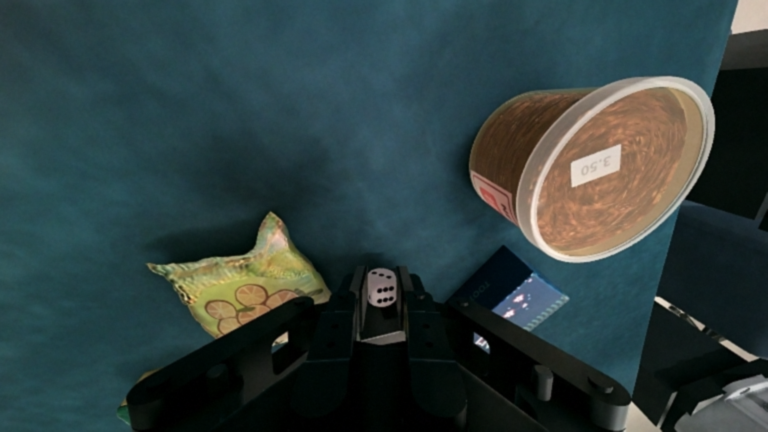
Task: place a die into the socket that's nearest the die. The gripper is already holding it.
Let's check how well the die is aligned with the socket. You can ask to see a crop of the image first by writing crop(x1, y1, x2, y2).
crop(340, 250, 440, 350)
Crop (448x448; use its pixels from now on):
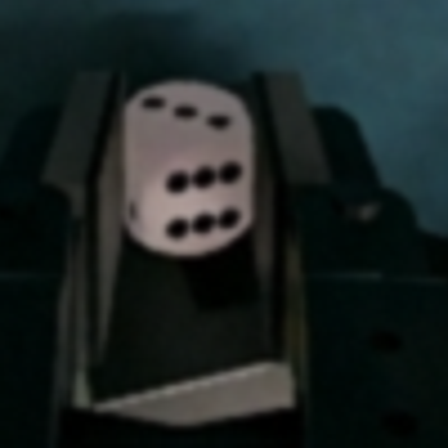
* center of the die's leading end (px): [184, 217]
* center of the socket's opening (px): [241, 250]
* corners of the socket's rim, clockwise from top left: [164, 216], [280, 193], [324, 285], [198, 315]
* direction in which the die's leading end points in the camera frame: [-0.01, 0.95, 0.30]
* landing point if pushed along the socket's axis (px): [184, 231]

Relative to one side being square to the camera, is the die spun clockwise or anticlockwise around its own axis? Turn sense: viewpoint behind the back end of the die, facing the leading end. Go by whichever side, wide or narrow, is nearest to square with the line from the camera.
anticlockwise

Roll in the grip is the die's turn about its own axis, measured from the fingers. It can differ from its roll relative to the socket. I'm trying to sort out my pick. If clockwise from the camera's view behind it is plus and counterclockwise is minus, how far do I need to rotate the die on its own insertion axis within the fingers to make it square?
18°

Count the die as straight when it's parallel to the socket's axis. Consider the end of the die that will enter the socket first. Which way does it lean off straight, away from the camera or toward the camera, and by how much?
Toward the camera, 9°

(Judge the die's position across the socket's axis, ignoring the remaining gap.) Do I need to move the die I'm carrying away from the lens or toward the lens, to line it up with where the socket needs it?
I need to move it toward the lens.

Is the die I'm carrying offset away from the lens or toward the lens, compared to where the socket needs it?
It's offset away from the lens.
